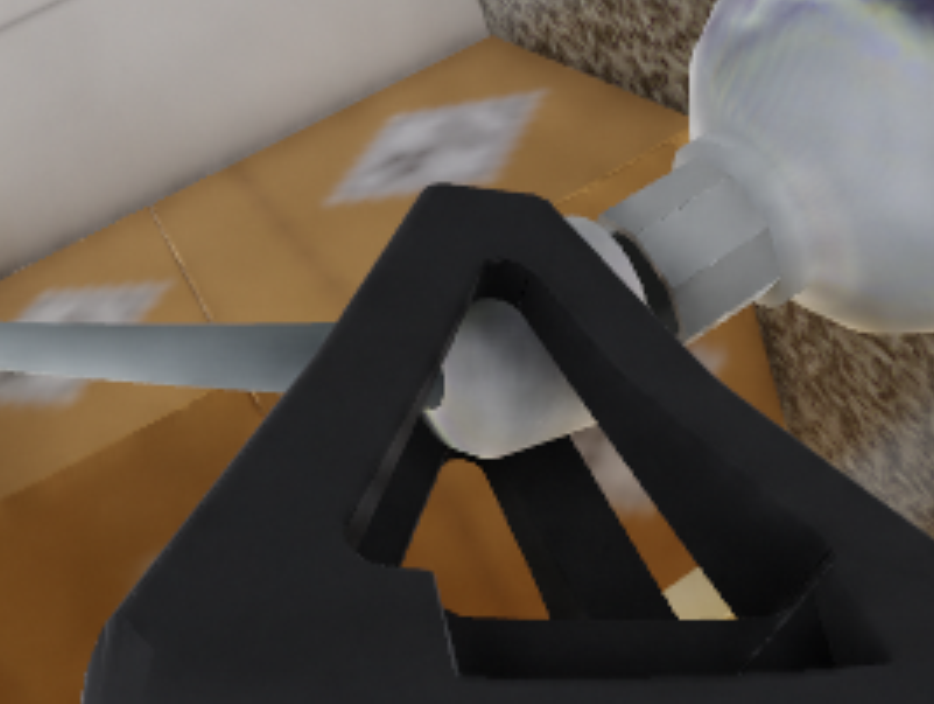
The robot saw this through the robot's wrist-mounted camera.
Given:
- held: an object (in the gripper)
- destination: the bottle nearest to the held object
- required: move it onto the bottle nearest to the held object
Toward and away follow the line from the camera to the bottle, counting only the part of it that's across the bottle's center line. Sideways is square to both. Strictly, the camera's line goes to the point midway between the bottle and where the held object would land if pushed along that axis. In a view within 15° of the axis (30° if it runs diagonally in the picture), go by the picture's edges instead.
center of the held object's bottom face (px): (588, 317)
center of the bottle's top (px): (637, 285)
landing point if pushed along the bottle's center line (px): (638, 286)
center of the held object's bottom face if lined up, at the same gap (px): (587, 316)

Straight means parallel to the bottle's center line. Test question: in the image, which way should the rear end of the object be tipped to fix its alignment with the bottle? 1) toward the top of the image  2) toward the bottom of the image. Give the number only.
2

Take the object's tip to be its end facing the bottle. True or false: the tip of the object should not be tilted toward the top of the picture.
False

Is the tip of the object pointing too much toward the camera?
No

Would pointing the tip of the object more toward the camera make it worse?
No
